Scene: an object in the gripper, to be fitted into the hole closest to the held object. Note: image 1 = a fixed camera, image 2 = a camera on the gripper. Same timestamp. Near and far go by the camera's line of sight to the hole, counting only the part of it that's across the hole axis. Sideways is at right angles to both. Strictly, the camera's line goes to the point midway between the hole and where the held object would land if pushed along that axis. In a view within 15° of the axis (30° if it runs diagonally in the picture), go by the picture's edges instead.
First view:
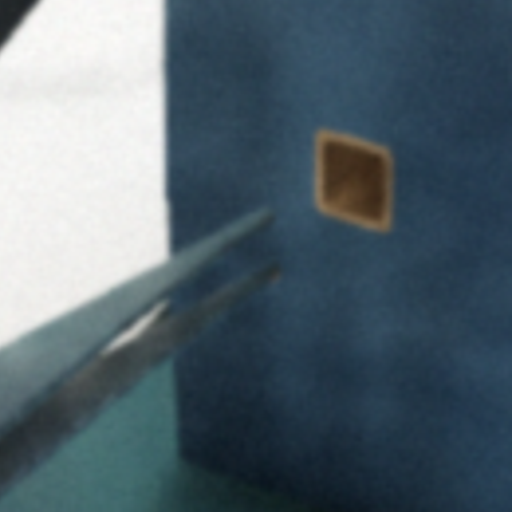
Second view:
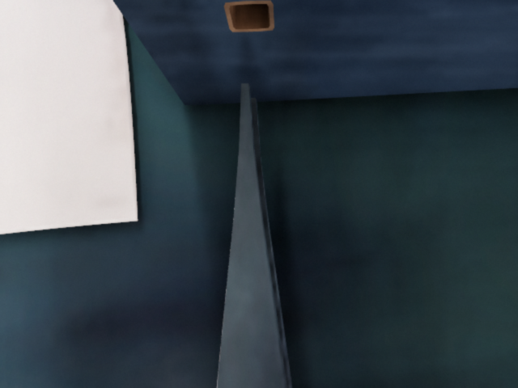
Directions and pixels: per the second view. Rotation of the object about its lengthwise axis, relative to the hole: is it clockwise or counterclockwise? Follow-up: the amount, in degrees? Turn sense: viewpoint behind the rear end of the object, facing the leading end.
9 degrees counterclockwise
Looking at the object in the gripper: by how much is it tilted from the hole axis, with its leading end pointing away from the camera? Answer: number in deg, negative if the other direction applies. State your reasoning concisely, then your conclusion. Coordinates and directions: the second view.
If it were straight, the object would be seen about 66° from end-on
It's seen about 61° from end-on
Its rear end leans 66 - 61 = 5° towards the camera, so its leading end points away from the camera
Final answer: 5
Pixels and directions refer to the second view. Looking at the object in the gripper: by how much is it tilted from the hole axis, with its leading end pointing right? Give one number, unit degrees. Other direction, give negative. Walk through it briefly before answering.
Leading end at (249, 91)
30 mm back along its center line: (253, 329)
If it were straight, that would be at (255, 325)
The difference has a component of 2.2 px left
At about 8.49 px/mm, that's 2.2 / 8.49 = 0.3 mm
Its rear end leans asin(0.3 / 30) = 1° that way, so its leading end points right
Final answer: 1
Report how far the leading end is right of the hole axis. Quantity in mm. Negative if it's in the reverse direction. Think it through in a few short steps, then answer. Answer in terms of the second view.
Leading end at (249, 91), hole at (250, 17)
Gap along the axis ≈ 10.7 mm
Pushed straight in, it lands at (247, 18)
Its miss has a component of 3.0 px left
Scale that way ≈ 7.28 px/mm
Offset = 3.0 / 7.28 = 0.4 mm
Final answer: -0.4
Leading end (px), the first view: (272, 241)
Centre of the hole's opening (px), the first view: (353, 181)
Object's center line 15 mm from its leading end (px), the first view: (150, 318)
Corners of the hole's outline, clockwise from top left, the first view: (323, 137), (385, 153), (384, 224), (322, 207)
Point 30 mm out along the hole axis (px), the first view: (118, 368)
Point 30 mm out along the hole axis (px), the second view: (256, 236)
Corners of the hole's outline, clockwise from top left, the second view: (228, 5), (268, 2), (270, 27), (234, 30)
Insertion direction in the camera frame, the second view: [-0.03, -0.99, 0.15]
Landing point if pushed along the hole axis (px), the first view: (348, 182)
